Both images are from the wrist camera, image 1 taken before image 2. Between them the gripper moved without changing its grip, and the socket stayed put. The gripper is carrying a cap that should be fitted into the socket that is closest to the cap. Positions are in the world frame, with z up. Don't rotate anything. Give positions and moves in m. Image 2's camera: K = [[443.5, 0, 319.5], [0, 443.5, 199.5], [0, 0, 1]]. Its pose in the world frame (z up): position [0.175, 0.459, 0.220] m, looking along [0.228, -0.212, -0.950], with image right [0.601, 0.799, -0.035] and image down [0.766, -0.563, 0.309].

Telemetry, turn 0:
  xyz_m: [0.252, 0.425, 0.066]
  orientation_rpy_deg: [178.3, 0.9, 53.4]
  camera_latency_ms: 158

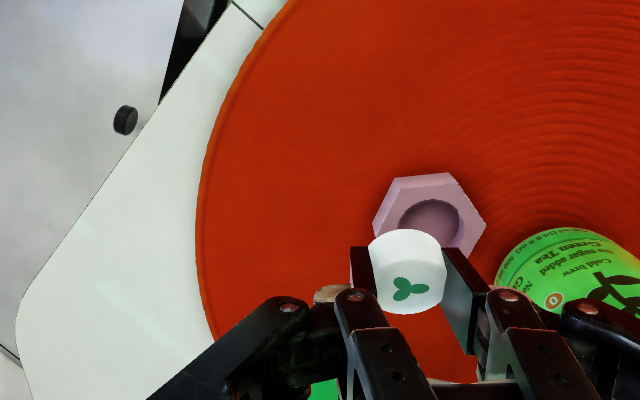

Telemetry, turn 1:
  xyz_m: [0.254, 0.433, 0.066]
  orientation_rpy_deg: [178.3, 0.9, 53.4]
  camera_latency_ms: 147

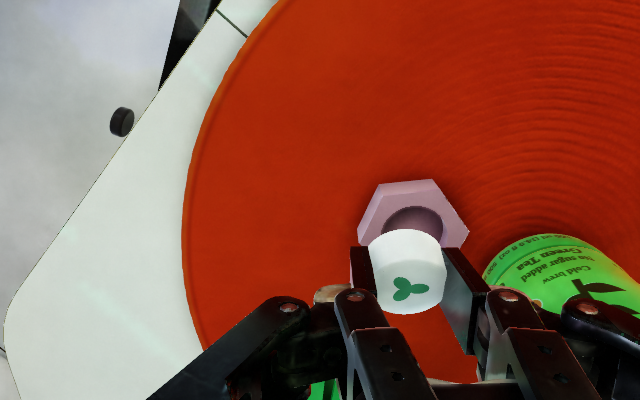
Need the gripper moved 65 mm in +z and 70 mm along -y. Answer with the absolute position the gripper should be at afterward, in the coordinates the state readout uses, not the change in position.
[0.254, 0.363, 0.131]
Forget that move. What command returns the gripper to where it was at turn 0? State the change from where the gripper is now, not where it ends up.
[-0.002, -0.008, 0.000]
